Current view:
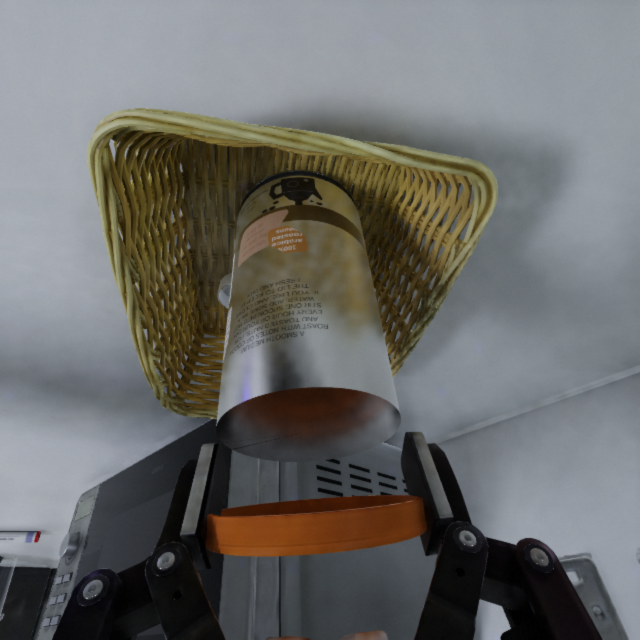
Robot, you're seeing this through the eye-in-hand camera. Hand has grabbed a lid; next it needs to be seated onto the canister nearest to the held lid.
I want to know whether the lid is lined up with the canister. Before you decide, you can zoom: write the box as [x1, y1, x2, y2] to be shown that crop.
[110, 260, 490, 640]
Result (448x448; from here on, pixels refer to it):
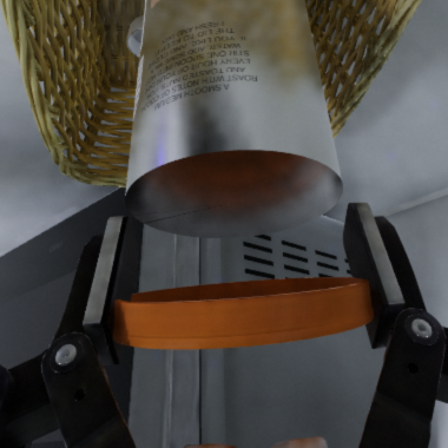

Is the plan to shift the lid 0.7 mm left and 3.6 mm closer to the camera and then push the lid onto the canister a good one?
No. Swing the lid's back end 16 deg closer to the camera, pivoting on its leading end. Then make that move, and push it straight on.

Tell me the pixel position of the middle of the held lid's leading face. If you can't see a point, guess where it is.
(242, 287)

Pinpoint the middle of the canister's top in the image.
(235, 202)

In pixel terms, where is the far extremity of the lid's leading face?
(241, 281)

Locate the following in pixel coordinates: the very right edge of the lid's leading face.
(364, 278)

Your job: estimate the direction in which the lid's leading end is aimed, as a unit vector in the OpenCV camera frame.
[-0.07, -0.93, 0.37]

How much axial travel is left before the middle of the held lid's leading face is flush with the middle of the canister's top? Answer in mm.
26.0 mm

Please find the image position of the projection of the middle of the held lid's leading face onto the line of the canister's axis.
(239, 284)

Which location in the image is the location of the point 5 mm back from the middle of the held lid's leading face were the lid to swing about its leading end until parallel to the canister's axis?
(243, 305)

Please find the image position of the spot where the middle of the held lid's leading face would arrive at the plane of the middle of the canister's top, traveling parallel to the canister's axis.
(237, 206)
